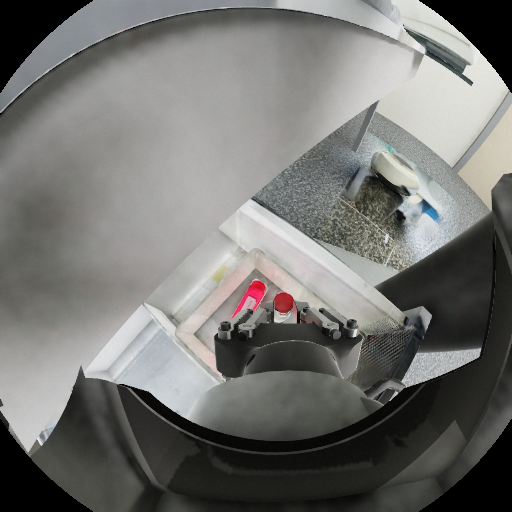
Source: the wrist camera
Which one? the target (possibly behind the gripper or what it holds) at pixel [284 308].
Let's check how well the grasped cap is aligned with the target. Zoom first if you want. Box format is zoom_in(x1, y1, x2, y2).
zoom_in(230, 260, 330, 360)
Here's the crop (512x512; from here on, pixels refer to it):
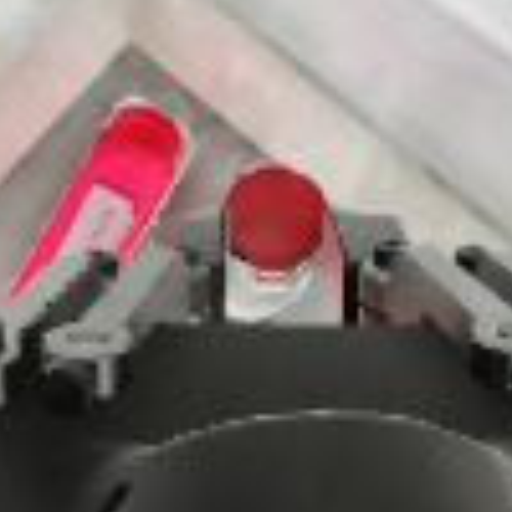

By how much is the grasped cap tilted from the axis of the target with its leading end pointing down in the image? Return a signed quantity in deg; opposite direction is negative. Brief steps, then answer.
Leading end at (271, 223)
10 mm back along its center line: (273, 218)
If it were straight, that would be at (278, 215)
The difference has a component of 2.6 px down in the image
At about 4.69 px/mm, that's 2.6 / 4.69 = 0.6 mm
Its tail end leans asin(0.6 / 10) = 3° that way, so its leading end points up in the image
Answer: -3

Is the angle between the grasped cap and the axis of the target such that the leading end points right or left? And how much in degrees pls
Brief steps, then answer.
Leading end at (271, 223)
10 mm back along its center line: (273, 218)
If it were straight, that would be at (278, 215)
The difference has a component of 5.1 px left
At about 4.74 px/mm, that's 5.1 / 4.74 = 1.1 mm
Its tail end leans asin(1.1 / 10) = 6° that way, so its leading end points right
Answer: Right, 6 deg

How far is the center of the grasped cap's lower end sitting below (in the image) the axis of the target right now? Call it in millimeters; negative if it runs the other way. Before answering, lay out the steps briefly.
Leading end at (271, 223), target at (277, 248)
Gap along the axis ≈ 2.9 mm
Pushed straight on, it lands at (270, 225)
Its miss has a component of 23.2 px up in the image
Scale that way ≈ 4.46 px/mm
Offset = 23.2 / 4.46 = 5.2 mm
Answer: -5.2
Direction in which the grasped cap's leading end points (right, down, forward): [0.09, 0.33, 0.94]
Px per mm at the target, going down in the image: 4.5
